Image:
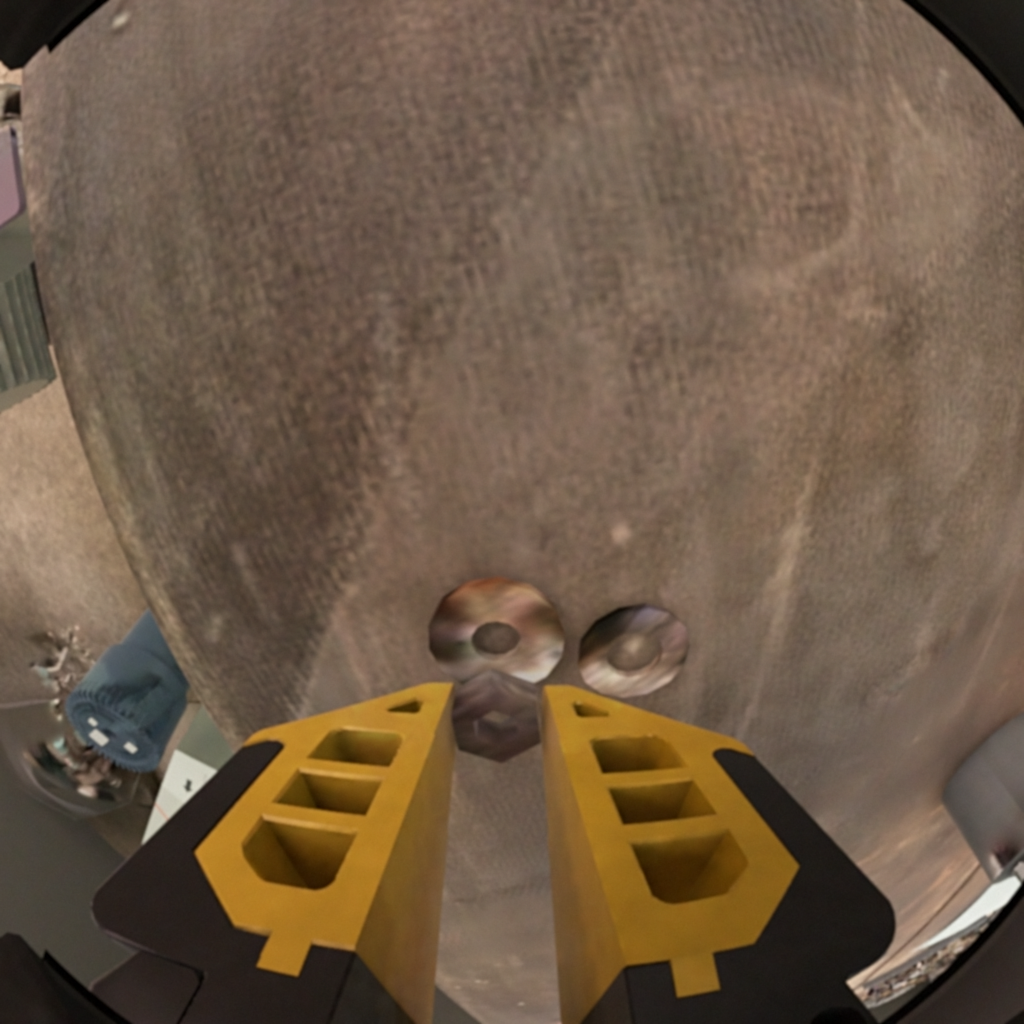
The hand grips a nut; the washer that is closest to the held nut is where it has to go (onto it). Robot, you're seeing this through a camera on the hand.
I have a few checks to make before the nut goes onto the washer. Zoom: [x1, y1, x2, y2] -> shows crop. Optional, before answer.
[360, 540, 610, 790]
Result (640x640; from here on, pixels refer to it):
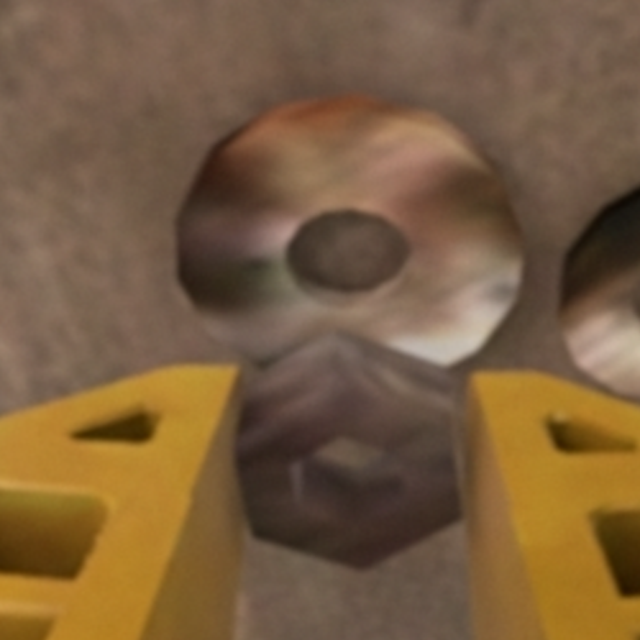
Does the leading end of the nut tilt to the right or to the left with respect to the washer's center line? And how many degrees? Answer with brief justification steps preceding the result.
Leading end at [350, 423]
10 mm back along its center line: [347, 515]
If it were straight, that would be at [351, 524]
The difference has a component of 3.0 px to the left
At about 14.93 px/mm, that's 3.0 / 14.93 = 0.2 mm
Its tail end leans asin(0.2 / 10) = 1° that way, so its leading end points to the right
=> right, 1°
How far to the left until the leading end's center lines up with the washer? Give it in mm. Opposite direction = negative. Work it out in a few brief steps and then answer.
Leading end at [350, 423], washer at [348, 260]
Gap along the axis ≈ 19.6 mm
Pushed straight on, it lands at [349, 264]
Its miss has a component of 1.1 px to the right
Scale that way ≈ 11.84 px/mm
Offset = 1.1 / 11.84 = 0.1 mm
=> 0.1
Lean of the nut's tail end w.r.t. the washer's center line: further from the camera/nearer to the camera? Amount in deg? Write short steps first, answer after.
If it were straight, the nut would be seen about 44° from end-on
It's seen about 39° from end-on
Its tail end leans 44 - 39 = 5° nearer to the camera, so its leading end points further from the camera
=> nearer, 5°
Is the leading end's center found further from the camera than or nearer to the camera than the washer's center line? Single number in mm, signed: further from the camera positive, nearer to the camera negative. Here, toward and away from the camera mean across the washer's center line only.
0.4
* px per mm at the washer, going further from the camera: 9.4
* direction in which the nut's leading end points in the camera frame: [-0.01, -0.31, 0.95]
